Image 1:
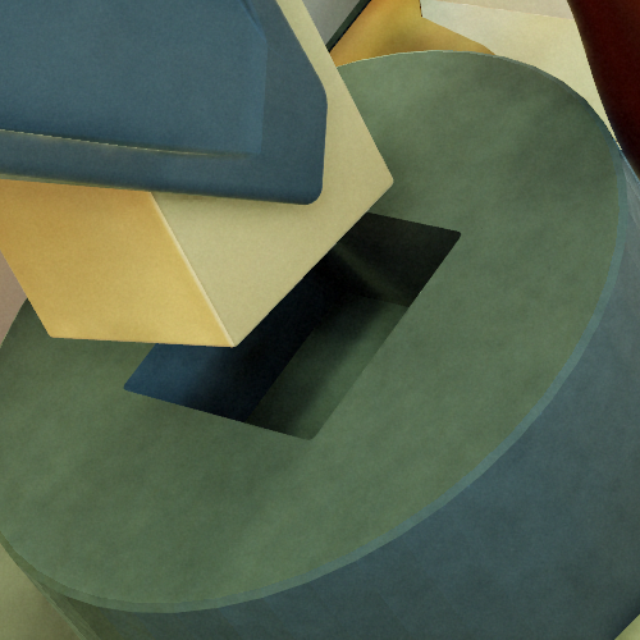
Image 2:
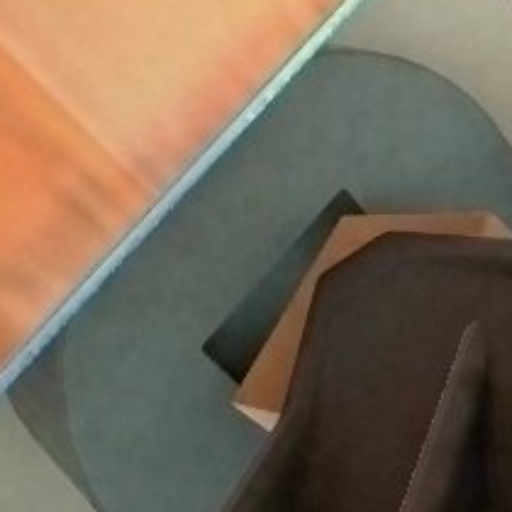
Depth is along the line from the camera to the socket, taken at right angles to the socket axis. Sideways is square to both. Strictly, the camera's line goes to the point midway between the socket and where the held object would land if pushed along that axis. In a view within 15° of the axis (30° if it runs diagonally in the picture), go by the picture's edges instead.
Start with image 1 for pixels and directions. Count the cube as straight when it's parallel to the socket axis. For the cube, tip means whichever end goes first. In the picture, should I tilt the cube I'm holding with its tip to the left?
No
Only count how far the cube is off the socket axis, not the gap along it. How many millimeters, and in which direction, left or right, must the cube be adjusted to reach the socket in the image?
2.8 mm, right
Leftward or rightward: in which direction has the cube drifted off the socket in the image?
Leftward
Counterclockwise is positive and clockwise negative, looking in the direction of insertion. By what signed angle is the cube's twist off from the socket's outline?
+5.0°
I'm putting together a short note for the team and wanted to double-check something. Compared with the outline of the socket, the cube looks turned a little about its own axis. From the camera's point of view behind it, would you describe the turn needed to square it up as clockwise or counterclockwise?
Clockwise
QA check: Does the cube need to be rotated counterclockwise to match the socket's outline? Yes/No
No
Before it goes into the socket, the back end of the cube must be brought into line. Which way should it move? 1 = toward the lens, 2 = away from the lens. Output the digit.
1
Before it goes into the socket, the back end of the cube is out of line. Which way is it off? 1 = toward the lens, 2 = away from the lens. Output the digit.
2
